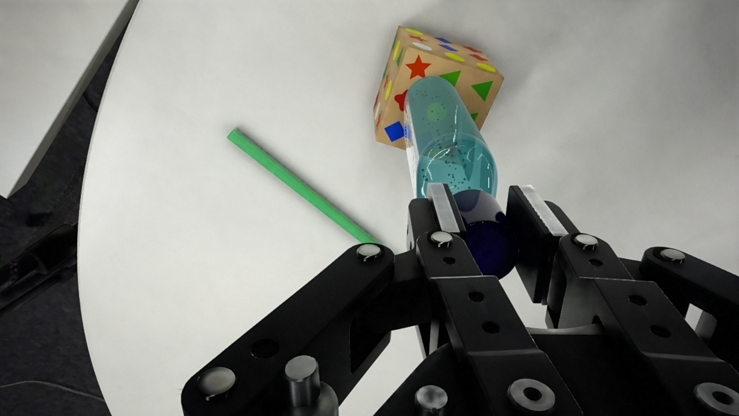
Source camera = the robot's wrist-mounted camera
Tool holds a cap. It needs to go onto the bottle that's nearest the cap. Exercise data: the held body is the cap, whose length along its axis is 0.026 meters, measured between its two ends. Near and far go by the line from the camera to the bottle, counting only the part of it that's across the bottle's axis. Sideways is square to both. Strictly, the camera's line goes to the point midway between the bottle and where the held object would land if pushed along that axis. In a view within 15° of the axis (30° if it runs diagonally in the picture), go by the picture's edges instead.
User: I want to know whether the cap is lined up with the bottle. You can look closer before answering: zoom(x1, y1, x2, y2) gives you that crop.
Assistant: zoom(380, 150, 530, 300)
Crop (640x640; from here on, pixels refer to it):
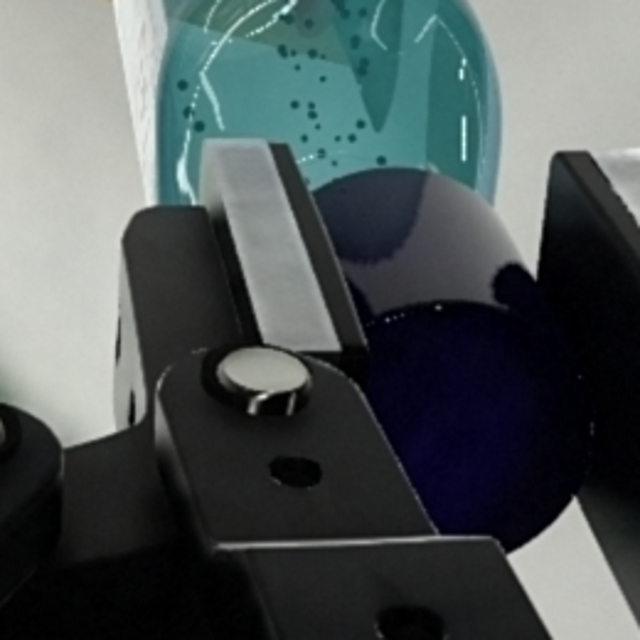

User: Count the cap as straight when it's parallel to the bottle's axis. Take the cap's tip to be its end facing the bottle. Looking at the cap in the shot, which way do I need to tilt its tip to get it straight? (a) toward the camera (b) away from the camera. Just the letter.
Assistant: a

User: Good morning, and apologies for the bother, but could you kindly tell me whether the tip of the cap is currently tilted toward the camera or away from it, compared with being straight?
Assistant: Away

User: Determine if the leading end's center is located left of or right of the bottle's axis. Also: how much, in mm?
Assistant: right, 2.0 mm

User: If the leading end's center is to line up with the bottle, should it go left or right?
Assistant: left
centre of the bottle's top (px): [343, 236]
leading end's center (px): [384, 287]
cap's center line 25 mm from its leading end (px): [436, 435]
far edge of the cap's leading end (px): [420, 398]
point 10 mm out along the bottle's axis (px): [362, 297]
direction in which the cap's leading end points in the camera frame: [0.04, -0.42, 0.91]
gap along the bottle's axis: 9.4 mm
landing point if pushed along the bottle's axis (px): [365, 230]
